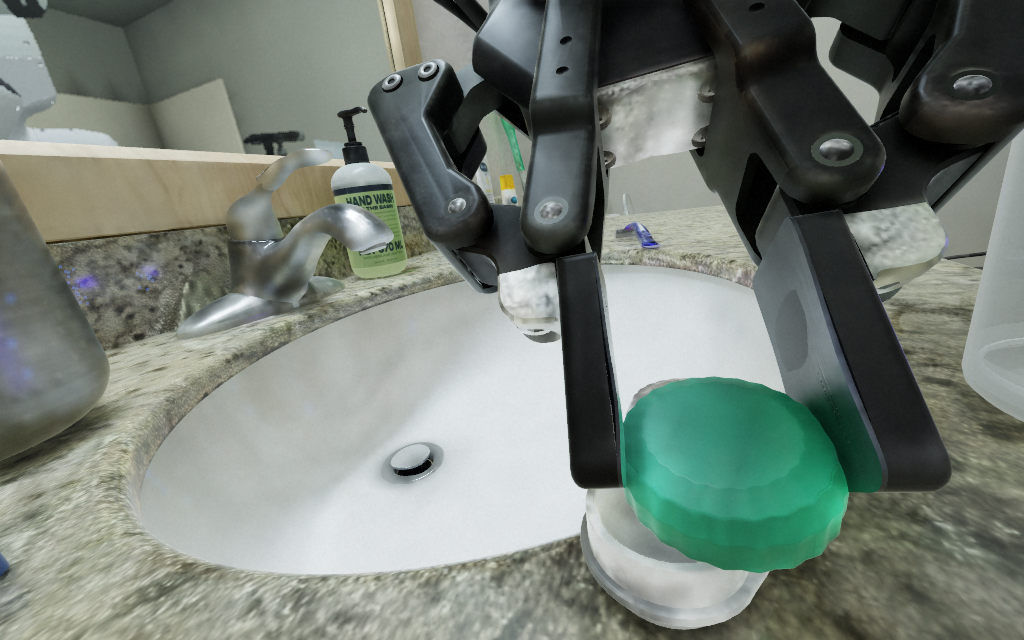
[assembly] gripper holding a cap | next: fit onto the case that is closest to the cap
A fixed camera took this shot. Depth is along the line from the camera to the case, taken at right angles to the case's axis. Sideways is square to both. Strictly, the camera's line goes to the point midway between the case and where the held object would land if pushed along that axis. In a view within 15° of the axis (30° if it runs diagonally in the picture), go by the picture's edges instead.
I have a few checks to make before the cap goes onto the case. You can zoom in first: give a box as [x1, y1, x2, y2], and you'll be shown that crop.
[400, 30, 1010, 640]
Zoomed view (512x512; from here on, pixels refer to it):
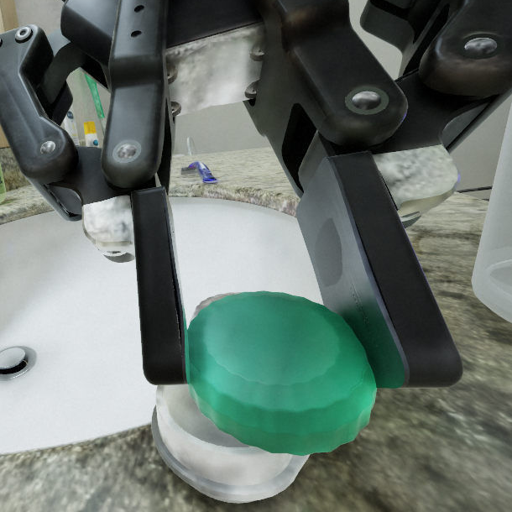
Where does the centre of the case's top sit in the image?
[220, 396]
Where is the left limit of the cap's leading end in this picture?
[185, 363]
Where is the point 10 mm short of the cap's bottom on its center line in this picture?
[265, 334]
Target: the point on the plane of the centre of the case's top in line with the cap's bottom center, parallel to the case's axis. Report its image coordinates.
[266, 400]
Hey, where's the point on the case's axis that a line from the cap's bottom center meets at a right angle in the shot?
[220, 369]
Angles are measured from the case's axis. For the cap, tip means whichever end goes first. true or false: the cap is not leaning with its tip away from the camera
false
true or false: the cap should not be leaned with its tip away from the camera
true
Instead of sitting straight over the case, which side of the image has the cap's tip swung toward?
Right
